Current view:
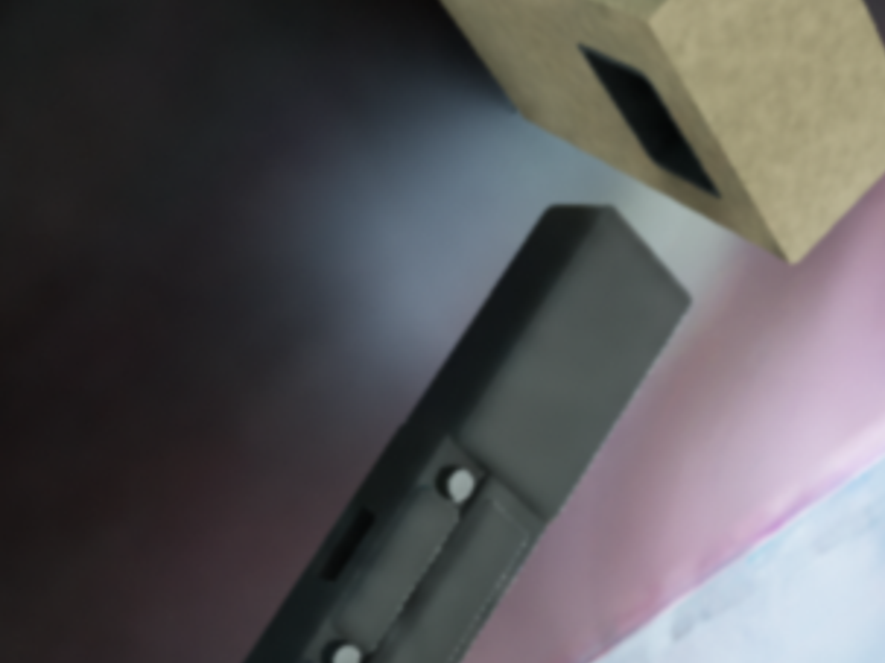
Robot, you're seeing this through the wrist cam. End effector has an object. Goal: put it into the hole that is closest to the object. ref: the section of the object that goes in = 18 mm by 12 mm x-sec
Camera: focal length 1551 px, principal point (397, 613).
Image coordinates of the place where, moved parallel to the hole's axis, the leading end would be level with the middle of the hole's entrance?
(692, 178)

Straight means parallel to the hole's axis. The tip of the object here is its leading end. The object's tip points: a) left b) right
a

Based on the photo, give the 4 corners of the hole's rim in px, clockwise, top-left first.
(581, 48), (647, 79), (716, 193), (652, 159)

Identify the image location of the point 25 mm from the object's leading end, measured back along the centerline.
(512, 422)

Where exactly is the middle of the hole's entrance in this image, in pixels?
(649, 121)

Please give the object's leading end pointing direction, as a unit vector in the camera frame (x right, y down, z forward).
[0.54, -0.83, 0.14]

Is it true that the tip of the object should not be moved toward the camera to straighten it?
No

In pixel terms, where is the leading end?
(624, 249)

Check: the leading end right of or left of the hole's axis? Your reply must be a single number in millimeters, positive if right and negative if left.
8.1

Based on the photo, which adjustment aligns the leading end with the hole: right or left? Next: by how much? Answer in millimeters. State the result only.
8.1 mm left

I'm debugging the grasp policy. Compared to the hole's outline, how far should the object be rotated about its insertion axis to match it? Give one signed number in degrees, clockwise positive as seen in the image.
10°

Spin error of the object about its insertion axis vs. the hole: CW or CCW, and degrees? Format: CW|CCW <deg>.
CCW 10

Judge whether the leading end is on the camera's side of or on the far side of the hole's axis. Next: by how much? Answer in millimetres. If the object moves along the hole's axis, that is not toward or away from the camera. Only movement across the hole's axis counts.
4.0 mm to the far side

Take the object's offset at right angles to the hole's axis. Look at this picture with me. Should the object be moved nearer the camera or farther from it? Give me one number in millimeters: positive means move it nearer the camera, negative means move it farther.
+4.0 mm

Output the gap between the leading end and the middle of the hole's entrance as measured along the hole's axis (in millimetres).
11.4

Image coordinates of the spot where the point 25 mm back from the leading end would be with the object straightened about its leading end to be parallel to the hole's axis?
(476, 403)

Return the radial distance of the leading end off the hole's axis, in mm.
9.1
